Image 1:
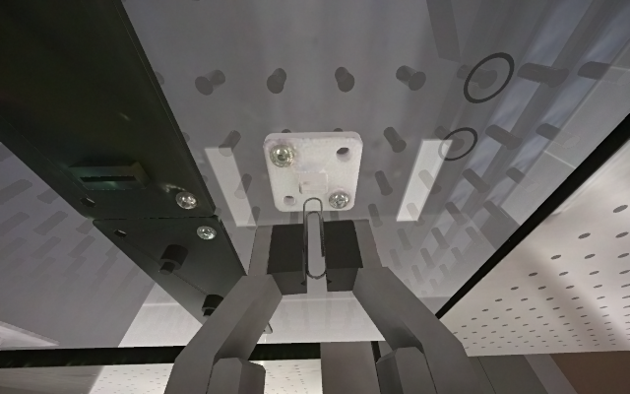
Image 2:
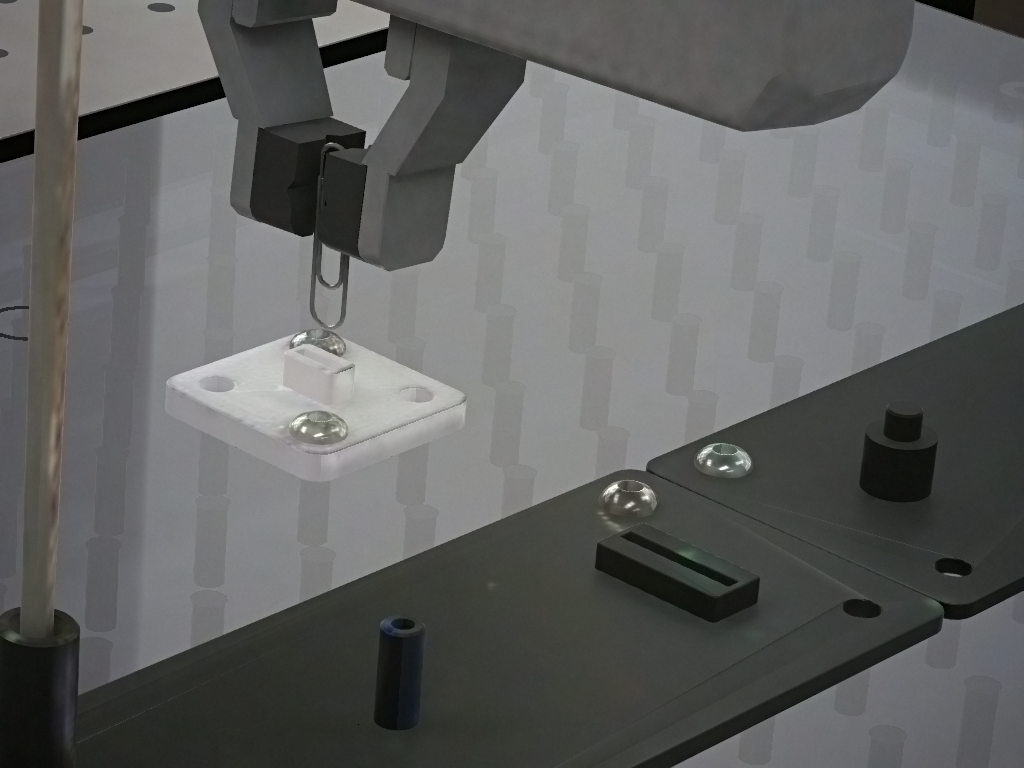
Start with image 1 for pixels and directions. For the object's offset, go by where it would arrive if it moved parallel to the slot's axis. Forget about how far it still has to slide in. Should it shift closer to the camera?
Yes

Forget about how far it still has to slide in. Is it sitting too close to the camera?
No

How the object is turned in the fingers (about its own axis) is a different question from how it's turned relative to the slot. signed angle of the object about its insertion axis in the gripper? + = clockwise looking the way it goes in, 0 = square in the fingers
-6.1°

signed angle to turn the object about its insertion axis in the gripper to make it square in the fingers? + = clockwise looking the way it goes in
+6.1°

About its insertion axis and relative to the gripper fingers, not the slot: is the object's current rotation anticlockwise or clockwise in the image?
anticlockwise

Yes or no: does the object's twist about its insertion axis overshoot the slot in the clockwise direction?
No
